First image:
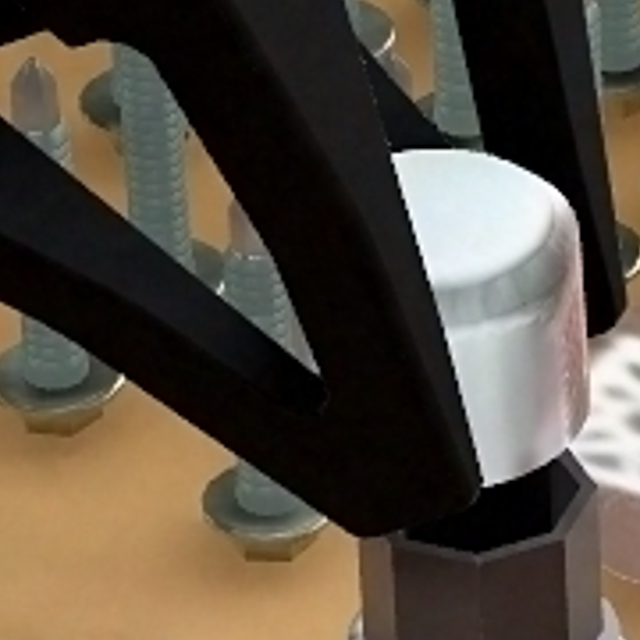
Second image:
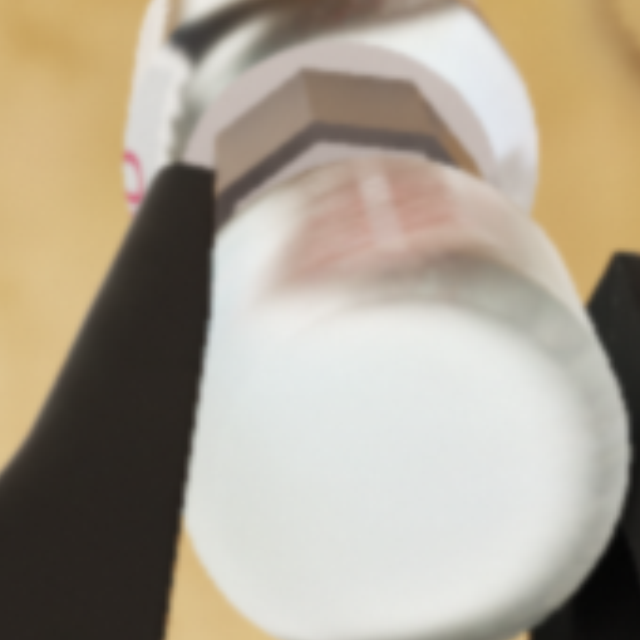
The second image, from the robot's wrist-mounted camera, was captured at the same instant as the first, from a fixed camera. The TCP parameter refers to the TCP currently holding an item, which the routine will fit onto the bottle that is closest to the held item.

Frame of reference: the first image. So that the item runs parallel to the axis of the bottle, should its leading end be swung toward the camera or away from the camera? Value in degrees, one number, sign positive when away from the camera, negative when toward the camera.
-0.5
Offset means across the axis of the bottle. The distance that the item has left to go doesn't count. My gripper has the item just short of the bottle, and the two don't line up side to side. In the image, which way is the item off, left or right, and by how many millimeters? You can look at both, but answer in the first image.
Left, 2.8 mm
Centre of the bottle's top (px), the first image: (476, 491)
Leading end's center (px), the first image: (441, 405)
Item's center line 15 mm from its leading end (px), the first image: (434, 269)
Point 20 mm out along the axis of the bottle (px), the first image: (467, 310)
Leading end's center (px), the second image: (378, 352)
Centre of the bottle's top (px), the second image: (354, 267)
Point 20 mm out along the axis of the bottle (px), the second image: (376, 371)
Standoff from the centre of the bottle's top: 9.8 mm
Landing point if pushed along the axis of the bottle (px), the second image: (367, 303)
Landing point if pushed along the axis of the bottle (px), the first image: (445, 493)
